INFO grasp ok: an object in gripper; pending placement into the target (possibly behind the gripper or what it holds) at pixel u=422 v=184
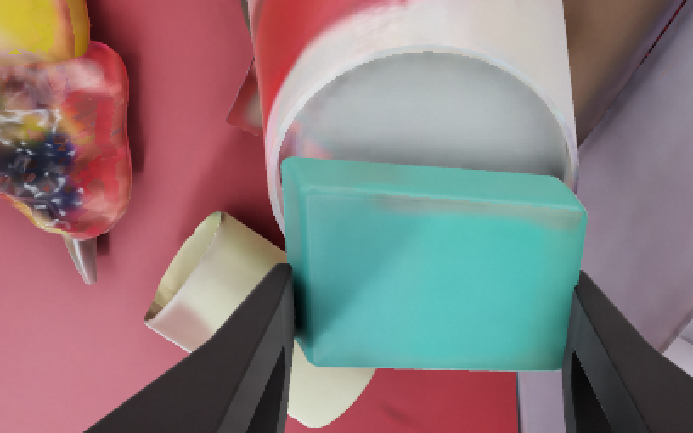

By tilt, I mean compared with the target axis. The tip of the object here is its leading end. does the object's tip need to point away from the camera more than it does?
yes
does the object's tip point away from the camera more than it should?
no
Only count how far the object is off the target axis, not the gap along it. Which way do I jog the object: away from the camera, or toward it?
toward
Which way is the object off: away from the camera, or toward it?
away
